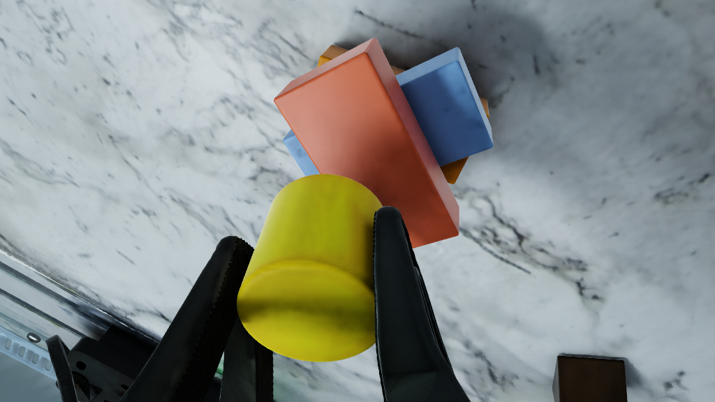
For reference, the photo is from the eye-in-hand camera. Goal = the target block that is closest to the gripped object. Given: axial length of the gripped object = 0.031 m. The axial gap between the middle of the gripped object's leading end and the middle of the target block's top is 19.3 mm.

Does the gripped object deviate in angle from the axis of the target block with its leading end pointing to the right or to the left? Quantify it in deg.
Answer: Left, 8°

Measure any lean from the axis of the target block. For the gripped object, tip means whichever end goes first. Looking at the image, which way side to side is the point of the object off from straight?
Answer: Left

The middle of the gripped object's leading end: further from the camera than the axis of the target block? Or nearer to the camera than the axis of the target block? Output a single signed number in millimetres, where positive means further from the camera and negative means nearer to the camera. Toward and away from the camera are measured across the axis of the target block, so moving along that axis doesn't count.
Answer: 6.6

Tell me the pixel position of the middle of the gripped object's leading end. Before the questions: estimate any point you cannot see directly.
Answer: x=328, y=222

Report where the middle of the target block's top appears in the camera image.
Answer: x=370, y=171

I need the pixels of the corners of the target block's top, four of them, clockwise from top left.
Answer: x=270, y=99, x=366, y=50, x=460, y=236, x=374, y=260

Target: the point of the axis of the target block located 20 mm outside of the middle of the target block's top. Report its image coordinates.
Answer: x=356, y=212

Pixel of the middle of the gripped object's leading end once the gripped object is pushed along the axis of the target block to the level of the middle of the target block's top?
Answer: x=345, y=182
